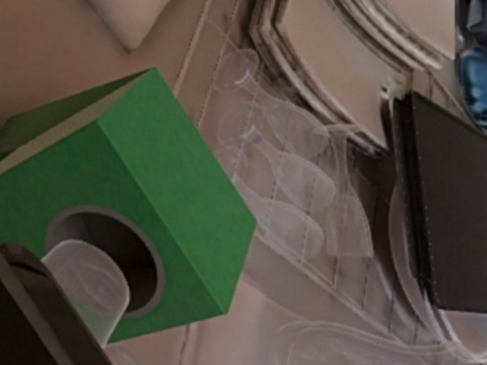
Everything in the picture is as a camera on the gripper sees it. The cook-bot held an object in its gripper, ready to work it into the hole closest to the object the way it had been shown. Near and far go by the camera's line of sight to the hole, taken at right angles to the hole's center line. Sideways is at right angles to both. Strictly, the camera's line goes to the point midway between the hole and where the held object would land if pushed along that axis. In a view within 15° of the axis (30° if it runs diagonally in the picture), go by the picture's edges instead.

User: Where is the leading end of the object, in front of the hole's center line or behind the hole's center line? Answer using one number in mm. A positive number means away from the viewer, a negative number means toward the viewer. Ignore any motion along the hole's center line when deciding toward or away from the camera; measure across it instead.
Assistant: 3.8
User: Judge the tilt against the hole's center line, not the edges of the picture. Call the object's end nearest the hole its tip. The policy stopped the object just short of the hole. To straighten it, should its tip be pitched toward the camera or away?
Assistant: Its tip should be pitched away from the camera.
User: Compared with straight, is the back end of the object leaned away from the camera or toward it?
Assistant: Away from the camera
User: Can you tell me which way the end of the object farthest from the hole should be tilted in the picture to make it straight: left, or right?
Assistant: Right
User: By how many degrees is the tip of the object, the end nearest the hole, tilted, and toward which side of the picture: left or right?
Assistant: 3° to the right
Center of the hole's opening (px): [101, 263]
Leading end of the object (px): [91, 275]
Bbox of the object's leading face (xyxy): [54, 237, 131, 312]
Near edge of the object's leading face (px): [107, 251]
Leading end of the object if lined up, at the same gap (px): [98, 268]
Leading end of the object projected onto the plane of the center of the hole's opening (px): [94, 270]
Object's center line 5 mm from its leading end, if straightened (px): [83, 286]
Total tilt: 9°
